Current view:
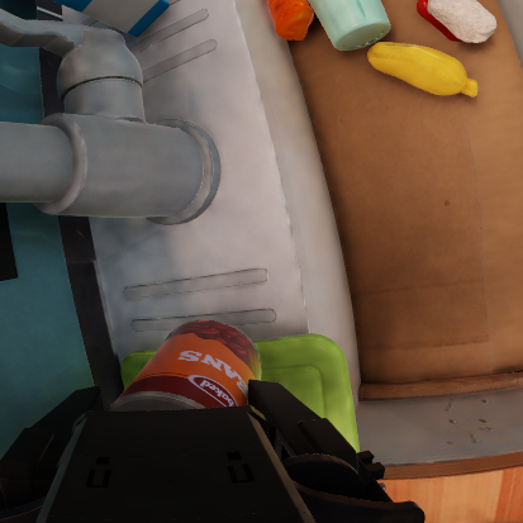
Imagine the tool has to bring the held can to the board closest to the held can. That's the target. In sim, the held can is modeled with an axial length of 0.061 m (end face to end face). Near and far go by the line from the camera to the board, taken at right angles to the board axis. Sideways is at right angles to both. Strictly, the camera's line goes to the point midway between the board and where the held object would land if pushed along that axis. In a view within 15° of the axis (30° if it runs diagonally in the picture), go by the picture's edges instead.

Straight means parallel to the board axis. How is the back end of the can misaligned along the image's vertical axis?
Tilted down

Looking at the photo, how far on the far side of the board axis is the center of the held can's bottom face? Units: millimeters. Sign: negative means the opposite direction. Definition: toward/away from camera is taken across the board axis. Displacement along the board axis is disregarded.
-28

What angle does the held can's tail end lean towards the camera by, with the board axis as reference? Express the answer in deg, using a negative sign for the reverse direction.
+9

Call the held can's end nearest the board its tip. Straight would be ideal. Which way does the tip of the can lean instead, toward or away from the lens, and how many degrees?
Away from the lens, 9°

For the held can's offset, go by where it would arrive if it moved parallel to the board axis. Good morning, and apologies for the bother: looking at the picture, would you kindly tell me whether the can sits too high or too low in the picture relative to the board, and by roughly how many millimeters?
Too high, by 21 mm
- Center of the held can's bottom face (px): [210, 366]
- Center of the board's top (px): [216, 422]
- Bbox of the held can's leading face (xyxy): [160, 318, 262, 409]
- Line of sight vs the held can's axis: 30°
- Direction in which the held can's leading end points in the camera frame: [0.23, -0.13, 0.96]
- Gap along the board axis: 11 mm
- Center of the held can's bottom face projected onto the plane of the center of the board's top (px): [221, 358]
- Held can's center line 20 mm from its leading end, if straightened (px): [185, 385]
